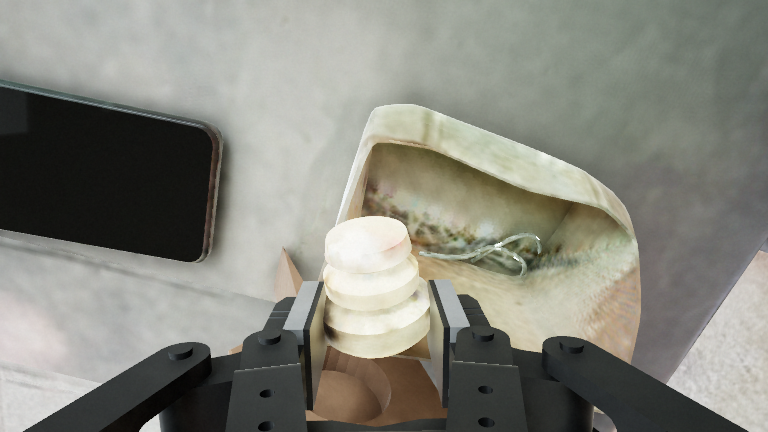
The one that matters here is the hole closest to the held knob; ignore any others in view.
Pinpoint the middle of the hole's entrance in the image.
(341, 382)
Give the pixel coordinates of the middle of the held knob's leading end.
(378, 329)
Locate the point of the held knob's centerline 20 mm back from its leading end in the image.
(371, 276)
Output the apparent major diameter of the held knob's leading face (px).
96
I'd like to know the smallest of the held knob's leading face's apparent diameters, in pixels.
60
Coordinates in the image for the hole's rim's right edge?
(390, 398)
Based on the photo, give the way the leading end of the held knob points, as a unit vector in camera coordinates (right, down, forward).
[0.10, 0.90, 0.42]
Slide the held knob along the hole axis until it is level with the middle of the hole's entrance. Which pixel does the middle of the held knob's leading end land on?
(345, 427)
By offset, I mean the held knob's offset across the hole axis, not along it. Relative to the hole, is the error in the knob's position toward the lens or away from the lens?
Toward the lens
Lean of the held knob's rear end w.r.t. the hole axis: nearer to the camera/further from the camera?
Nearer
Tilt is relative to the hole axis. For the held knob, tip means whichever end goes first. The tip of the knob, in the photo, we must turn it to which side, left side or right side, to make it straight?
left
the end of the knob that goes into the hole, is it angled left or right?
right
